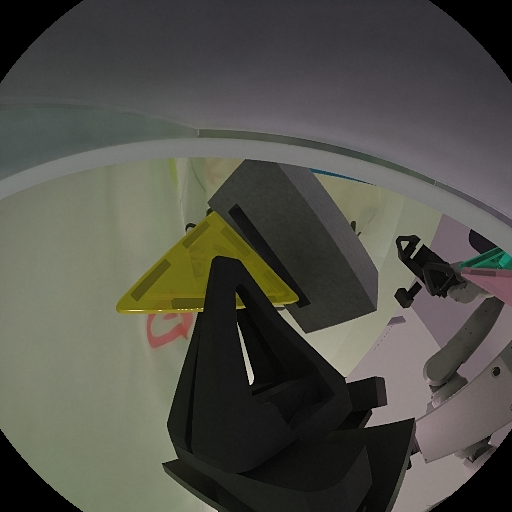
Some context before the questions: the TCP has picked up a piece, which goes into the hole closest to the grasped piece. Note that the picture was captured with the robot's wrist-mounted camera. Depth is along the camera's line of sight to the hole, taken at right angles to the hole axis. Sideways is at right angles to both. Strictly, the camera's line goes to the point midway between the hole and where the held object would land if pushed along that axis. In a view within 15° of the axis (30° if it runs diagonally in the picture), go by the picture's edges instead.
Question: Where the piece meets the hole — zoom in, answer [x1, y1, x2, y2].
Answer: [150, 120, 350, 320]
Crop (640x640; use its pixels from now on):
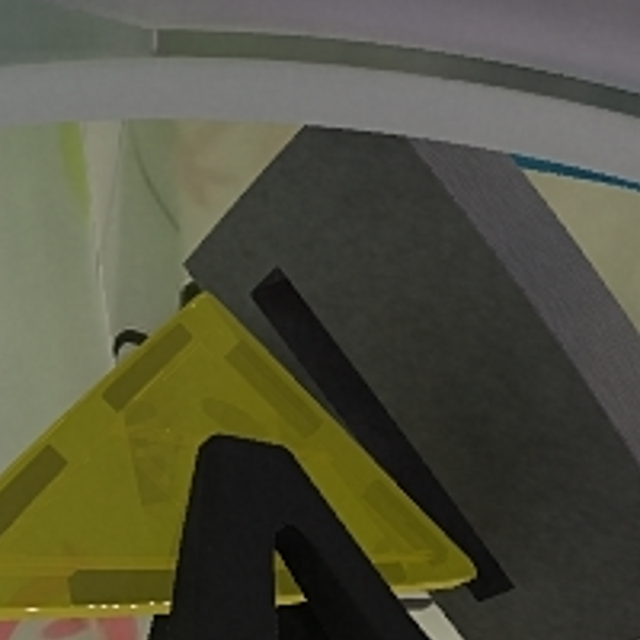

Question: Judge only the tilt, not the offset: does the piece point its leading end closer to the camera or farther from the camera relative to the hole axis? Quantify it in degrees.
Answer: farther, 3°

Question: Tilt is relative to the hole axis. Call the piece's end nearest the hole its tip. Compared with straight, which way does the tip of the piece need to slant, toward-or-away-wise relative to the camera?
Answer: Toward the camera

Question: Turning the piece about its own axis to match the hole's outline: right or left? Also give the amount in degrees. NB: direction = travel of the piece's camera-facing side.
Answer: left, 1°

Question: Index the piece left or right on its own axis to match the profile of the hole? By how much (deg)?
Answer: left, 1°

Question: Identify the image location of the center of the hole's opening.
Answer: (383, 441)

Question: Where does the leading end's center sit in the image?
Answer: (341, 444)

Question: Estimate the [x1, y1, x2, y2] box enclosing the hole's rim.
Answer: [248, 265, 515, 602]

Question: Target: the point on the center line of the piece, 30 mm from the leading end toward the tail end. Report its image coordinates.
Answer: (283, 560)

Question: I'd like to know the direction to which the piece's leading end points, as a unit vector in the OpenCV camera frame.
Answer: [0.28, -0.54, 0.79]

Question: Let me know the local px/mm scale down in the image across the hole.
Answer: 5.4

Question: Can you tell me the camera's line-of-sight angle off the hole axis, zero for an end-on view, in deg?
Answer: 37°

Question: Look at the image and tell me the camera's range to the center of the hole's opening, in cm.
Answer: 12.7 cm

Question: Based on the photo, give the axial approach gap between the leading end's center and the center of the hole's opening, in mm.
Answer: 9 mm

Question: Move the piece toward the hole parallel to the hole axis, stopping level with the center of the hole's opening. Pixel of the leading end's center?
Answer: (366, 423)
